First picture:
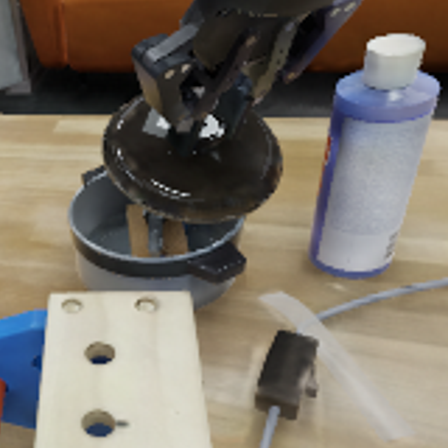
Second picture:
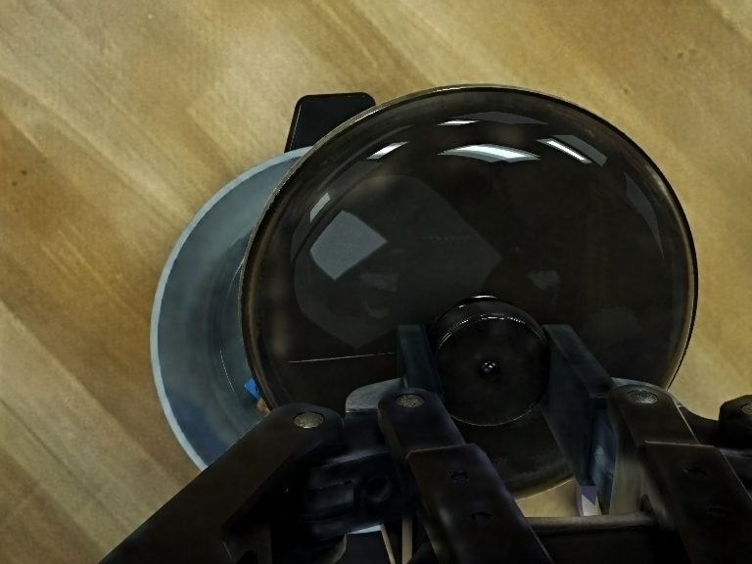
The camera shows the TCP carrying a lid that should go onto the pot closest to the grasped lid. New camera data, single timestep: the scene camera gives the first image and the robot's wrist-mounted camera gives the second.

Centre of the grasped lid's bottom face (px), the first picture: (188, 153)
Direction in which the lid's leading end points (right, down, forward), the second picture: [-0.03, -0.37, 0.93]
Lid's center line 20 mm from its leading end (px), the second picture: (479, 348)
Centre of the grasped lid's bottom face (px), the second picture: (466, 315)
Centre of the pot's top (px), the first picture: (153, 205)
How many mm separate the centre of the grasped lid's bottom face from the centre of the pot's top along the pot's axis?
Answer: Can't tell exactly at this size: roughly 17 to 69 mm. A closer look would help.
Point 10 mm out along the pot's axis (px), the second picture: (344, 338)
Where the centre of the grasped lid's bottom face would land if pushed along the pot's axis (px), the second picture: (454, 313)
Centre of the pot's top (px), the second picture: (346, 336)
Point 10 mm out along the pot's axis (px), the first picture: (153, 194)
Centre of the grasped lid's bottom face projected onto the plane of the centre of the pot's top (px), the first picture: (187, 184)
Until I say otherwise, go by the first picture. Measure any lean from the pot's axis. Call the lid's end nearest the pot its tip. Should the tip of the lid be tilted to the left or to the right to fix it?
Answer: The tip should be tilted to the right.
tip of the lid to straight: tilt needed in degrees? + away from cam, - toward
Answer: -19°
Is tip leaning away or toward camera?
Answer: away
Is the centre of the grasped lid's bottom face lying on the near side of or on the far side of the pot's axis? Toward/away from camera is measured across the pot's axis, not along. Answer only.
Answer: Far side
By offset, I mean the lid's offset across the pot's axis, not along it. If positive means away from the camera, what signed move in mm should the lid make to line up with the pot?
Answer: -25.7 mm
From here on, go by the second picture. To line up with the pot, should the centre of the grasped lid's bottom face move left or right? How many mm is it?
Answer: 34.4 mm left
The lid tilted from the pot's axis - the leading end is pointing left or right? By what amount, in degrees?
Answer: 2° left
